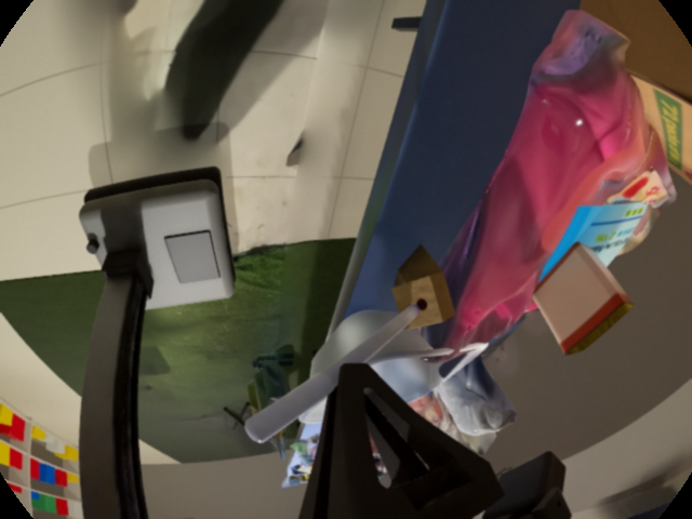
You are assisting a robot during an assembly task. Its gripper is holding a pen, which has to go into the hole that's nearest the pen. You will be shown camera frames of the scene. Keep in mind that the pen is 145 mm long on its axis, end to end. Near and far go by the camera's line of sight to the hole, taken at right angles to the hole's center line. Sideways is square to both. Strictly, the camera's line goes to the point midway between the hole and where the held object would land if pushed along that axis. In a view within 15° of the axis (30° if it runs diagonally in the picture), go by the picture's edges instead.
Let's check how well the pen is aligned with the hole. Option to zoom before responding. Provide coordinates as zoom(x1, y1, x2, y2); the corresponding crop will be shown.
zoom(360, 230, 470, 340)
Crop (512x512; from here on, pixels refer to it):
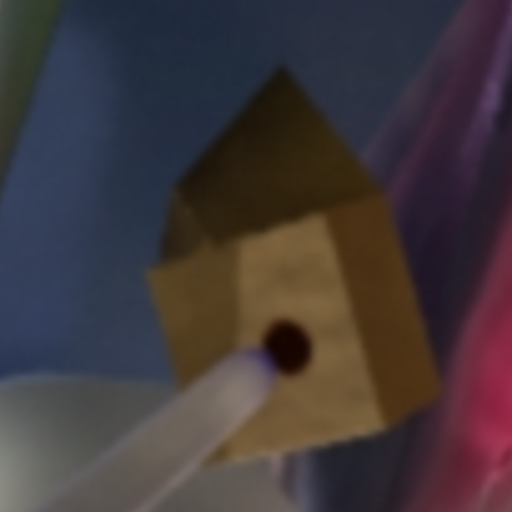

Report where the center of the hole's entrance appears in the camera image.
(286, 347)

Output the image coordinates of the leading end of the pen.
(257, 367)

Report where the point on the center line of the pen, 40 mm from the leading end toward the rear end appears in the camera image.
(143, 467)

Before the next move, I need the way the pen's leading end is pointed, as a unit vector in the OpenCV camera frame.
[0.58, -0.18, 0.79]

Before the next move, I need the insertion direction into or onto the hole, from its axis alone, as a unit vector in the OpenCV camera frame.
[0.70, -0.07, 0.71]

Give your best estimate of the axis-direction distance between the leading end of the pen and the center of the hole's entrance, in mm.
18.7 mm

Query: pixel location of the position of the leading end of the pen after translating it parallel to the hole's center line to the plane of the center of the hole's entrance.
(313, 343)

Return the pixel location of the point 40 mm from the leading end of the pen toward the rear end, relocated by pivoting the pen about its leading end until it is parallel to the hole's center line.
(105, 430)

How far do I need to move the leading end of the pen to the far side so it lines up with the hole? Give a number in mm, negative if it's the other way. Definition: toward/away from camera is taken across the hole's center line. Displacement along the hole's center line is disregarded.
5.1

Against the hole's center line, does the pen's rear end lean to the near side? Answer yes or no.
yes

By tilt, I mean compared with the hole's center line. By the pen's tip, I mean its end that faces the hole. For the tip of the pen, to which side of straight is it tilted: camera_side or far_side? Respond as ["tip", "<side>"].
["tip", "far_side"]

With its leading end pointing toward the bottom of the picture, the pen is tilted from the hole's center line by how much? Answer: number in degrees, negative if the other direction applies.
-9

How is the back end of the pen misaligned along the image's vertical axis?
Tilted down
